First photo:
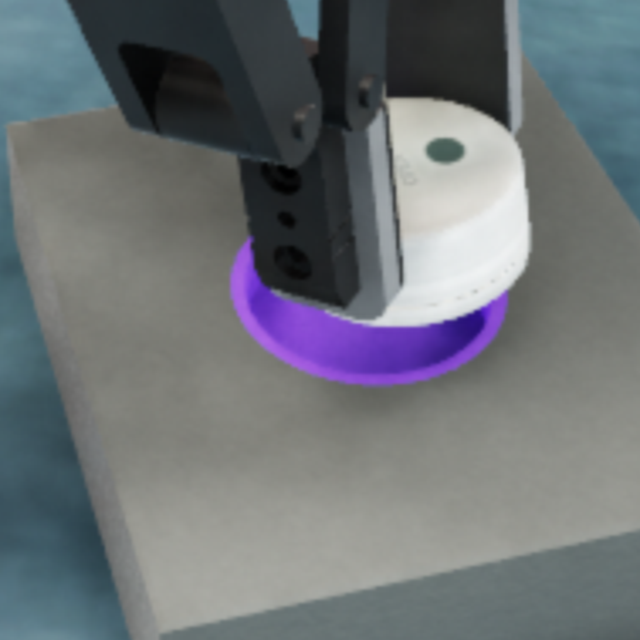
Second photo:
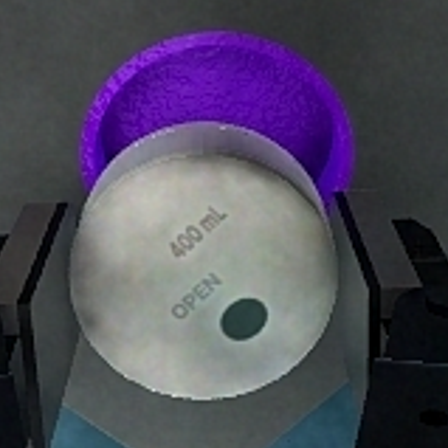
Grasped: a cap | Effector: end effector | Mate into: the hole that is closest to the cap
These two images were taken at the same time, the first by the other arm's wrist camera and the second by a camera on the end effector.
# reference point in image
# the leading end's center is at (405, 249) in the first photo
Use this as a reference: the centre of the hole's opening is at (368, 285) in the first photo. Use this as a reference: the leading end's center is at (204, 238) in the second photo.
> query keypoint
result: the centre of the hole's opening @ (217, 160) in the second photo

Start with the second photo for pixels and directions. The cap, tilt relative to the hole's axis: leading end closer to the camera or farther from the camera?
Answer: Farther

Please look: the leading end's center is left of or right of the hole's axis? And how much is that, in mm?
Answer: 2.1 mm left

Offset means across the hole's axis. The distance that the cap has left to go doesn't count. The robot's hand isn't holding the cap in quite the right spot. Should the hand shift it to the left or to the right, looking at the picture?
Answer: It should shift it to the right.

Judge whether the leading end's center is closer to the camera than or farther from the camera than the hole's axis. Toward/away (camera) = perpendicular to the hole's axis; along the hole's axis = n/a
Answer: Farther

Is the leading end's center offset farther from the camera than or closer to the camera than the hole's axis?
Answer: Farther

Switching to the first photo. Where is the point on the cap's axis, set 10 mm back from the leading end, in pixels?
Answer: (400, 201)

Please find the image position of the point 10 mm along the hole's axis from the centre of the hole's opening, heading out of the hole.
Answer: (370, 242)

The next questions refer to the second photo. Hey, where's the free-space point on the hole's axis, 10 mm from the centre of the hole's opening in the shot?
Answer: (217, 188)

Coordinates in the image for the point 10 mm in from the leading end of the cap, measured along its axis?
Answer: (204, 263)

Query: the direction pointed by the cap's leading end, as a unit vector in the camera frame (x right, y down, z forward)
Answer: [-0.03, -0.28, 0.96]

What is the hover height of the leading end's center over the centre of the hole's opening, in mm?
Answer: 13.7

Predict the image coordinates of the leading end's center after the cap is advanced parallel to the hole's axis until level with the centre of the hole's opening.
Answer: (205, 197)

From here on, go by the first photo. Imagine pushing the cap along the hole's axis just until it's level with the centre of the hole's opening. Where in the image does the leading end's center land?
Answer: (400, 308)

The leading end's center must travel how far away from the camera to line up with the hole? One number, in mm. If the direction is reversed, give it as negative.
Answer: 5.1

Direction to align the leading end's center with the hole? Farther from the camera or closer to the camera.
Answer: Farther
